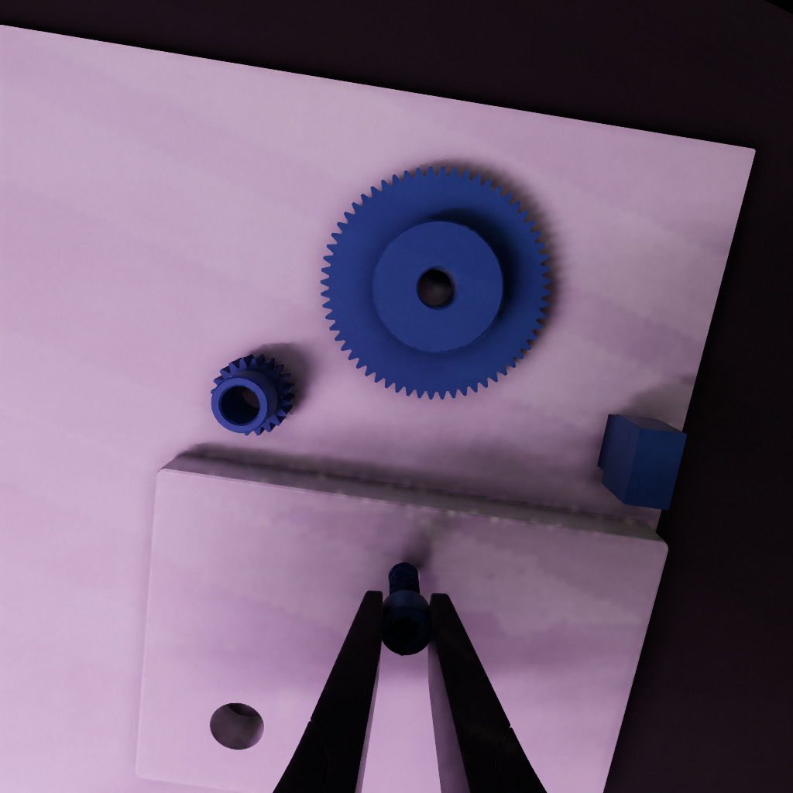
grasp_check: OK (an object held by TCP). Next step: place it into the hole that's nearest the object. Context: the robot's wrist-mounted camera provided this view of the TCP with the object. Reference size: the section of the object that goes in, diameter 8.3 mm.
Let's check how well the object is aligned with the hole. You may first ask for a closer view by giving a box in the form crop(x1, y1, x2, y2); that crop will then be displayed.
crop(290, 510, 450, 670)
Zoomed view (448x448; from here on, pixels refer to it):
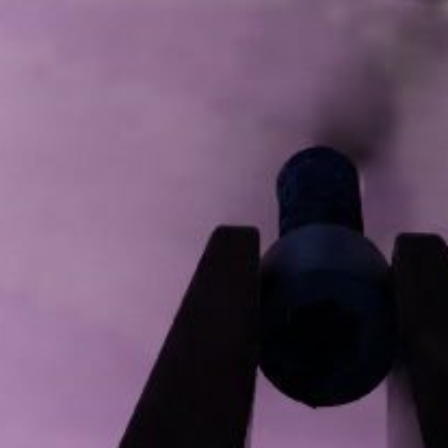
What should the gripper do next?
Swing the object's back end 3° farther from the camera, pivoting on its leading end. Shift the object 3.0 mm farther from the camera. Then push it straight in.
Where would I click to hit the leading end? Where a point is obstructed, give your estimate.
[318, 181]
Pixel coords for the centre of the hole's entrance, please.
[319, 188]
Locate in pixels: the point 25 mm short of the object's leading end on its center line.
[322, 315]
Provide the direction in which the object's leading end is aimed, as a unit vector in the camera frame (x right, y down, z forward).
[0.00, -0.14, 0.99]
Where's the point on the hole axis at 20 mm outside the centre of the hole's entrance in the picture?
[321, 299]
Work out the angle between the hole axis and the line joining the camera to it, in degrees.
29°
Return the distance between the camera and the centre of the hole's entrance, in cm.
17.3 cm
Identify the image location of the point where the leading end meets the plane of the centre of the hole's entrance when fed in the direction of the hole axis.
[318, 162]
